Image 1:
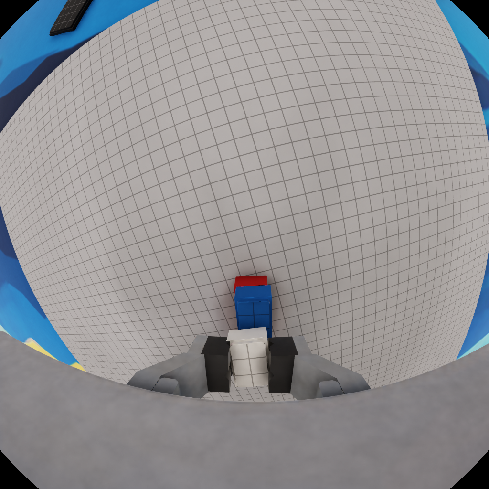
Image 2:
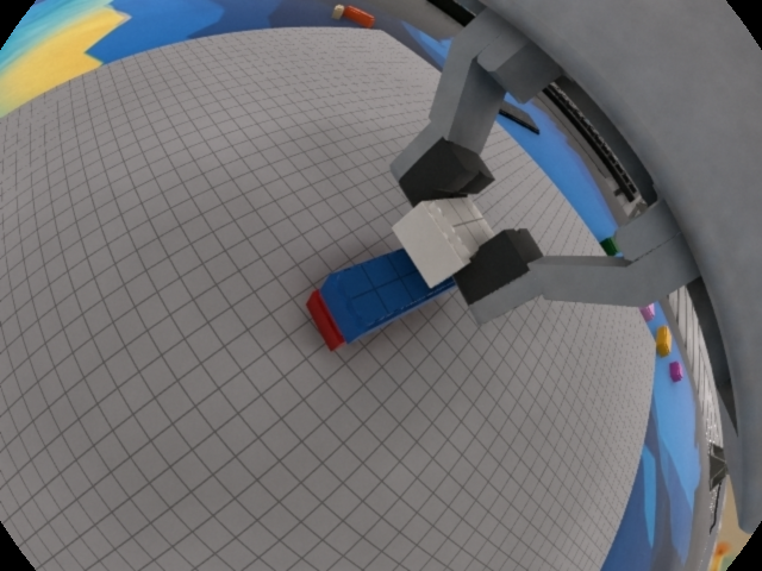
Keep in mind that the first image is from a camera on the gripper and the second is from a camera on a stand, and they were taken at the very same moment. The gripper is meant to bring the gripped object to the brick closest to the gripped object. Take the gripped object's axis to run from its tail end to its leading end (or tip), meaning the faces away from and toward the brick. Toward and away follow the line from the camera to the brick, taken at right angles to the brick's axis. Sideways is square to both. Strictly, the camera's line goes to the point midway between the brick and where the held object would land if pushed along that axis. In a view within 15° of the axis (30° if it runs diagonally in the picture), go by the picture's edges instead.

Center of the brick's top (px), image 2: (422, 268)
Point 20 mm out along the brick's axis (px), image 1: (254, 375)
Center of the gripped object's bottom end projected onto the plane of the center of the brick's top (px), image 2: (420, 261)
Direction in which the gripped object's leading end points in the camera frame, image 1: [0.04, -0.05, 1.00]

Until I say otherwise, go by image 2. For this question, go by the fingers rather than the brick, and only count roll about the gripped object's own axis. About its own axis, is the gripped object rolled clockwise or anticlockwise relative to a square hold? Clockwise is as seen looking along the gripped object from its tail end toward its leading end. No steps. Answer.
Anticlockwise
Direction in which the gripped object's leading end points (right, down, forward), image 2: [-0.62, 0.46, 0.64]

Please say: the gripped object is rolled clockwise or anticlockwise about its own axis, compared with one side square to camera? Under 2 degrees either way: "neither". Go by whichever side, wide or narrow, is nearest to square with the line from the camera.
Clockwise
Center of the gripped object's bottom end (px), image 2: (435, 247)
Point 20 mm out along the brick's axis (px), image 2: (468, 226)
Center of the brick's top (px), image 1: (255, 341)
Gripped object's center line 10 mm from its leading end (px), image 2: (465, 225)
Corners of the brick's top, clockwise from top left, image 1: (236, 302), (270, 301), (270, 370), (244, 371)

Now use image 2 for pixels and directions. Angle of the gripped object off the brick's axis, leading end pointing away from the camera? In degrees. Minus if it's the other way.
-16
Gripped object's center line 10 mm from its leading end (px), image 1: (250, 364)
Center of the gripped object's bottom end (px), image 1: (250, 352)
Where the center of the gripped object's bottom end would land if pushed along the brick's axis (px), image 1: (251, 341)
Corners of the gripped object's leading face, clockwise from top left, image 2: (390, 227), (438, 217), (469, 264), (430, 288)
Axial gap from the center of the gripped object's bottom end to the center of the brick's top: 7.4 mm

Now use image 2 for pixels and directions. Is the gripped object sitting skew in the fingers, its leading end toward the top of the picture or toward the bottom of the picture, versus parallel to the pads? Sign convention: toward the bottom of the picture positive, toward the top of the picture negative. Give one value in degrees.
0

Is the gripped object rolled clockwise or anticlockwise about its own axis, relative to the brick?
Anticlockwise

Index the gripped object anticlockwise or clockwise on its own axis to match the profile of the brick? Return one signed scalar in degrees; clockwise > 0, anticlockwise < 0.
4

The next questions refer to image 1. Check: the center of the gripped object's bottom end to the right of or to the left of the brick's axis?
Left

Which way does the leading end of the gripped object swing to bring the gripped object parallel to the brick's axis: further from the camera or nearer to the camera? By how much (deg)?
Nearer, 16 degrees

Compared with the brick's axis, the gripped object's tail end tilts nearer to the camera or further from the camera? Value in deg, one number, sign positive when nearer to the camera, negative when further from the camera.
16
